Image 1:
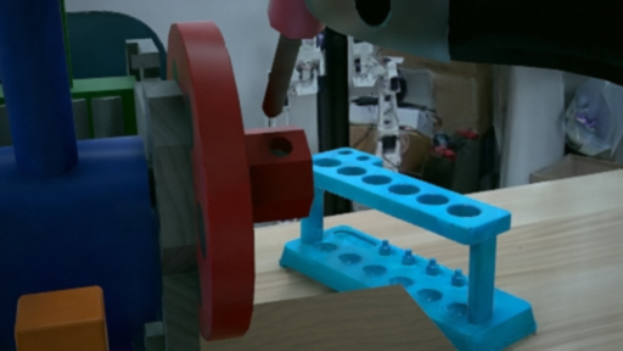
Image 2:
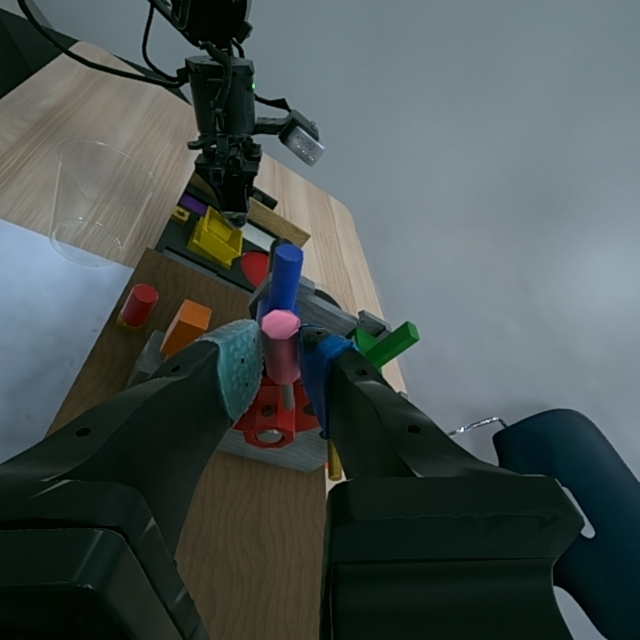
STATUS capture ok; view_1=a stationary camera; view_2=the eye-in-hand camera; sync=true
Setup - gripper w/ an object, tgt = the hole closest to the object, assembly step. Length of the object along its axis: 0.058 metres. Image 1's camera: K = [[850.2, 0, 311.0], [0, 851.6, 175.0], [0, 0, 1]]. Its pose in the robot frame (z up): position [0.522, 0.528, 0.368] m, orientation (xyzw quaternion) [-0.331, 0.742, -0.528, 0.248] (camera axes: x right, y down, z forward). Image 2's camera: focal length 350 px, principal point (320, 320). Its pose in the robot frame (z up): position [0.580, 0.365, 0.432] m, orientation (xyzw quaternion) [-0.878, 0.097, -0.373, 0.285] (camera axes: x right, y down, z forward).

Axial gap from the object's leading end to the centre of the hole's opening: 1.3 mm
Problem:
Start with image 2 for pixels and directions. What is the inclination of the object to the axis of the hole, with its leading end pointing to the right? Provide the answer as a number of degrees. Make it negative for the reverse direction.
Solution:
-1
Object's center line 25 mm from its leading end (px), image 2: (285, 378)
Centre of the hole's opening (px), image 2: (267, 411)
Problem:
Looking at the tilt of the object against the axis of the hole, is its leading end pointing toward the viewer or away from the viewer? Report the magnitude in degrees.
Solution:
Away, 5°
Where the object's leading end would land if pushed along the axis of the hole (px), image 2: (288, 408)
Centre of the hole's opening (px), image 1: (280, 146)
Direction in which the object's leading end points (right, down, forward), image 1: [-0.21, 0.60, 0.77]
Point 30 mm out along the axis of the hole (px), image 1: (296, 60)
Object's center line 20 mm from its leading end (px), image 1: (286, 55)
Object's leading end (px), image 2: (288, 407)
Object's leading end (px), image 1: (270, 113)
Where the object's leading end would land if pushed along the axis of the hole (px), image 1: (270, 116)
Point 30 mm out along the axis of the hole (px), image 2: (258, 370)
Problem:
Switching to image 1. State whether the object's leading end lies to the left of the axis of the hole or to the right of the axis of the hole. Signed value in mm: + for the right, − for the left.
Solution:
-3.6
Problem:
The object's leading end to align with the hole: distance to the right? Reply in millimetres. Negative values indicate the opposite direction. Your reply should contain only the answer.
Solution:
3.6
